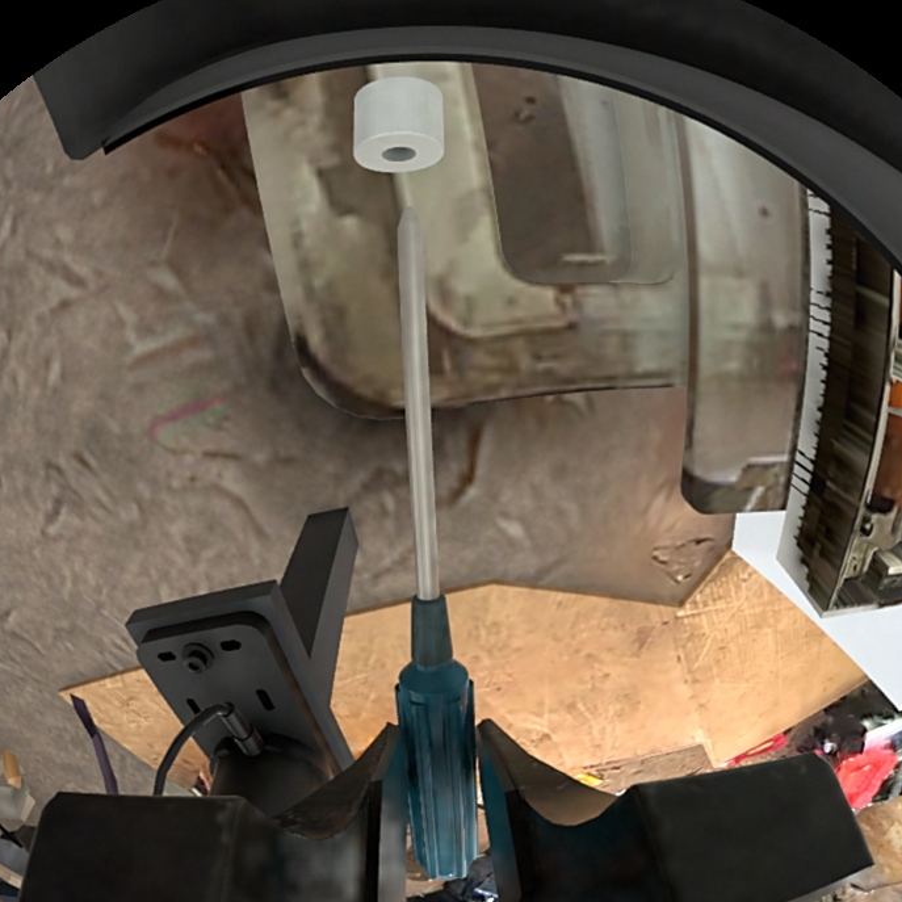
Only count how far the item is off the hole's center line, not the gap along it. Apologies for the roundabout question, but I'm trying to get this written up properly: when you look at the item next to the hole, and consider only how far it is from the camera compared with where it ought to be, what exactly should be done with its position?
Move it closer to the camera
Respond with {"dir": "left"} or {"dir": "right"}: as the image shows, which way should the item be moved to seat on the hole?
{"dir": "left"}
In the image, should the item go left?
Yes
